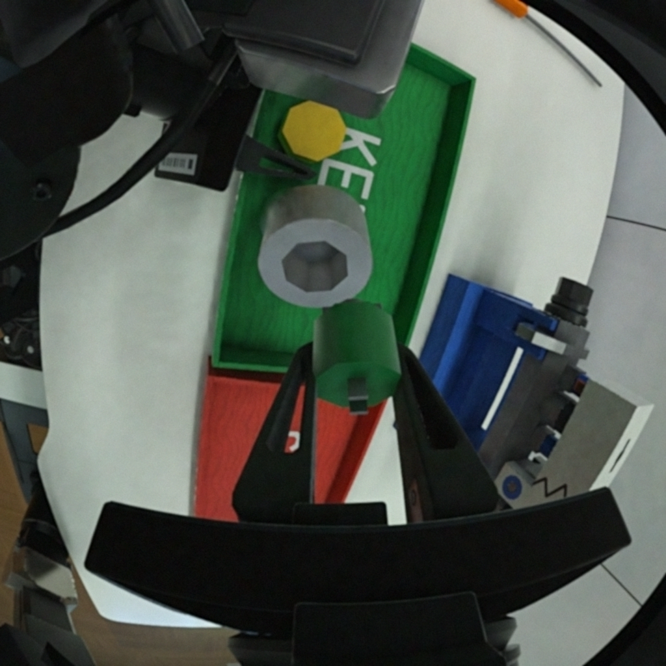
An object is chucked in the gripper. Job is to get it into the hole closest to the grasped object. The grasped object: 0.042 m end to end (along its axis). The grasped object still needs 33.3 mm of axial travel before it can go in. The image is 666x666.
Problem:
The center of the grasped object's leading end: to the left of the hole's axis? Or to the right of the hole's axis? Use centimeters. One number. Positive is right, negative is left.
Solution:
1.56
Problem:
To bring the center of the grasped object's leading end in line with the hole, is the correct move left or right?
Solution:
left
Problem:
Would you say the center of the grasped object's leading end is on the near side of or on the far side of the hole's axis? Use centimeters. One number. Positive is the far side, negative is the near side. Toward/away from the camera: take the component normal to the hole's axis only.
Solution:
-0.57
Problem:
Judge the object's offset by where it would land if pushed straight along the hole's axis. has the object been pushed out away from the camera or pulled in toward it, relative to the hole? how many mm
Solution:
pulled in toward the camera, 5.7 mm
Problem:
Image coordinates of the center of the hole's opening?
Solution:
(315, 268)
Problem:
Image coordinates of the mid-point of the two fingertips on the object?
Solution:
(353, 353)
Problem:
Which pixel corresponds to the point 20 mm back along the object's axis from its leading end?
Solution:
(354, 350)
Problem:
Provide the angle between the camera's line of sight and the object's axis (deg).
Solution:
46
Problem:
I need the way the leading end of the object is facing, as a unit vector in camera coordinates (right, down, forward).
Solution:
[-0.01, -0.76, 0.65]
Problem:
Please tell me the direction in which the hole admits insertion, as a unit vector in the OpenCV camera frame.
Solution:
[-0.01, -0.76, 0.65]
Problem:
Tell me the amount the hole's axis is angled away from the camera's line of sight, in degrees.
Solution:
39
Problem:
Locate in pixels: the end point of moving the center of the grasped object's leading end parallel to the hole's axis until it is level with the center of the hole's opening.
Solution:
(348, 258)
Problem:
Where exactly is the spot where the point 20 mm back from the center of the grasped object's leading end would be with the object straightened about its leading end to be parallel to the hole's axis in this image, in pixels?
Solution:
(354, 350)
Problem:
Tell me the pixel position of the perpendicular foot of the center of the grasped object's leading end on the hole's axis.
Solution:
(313, 320)
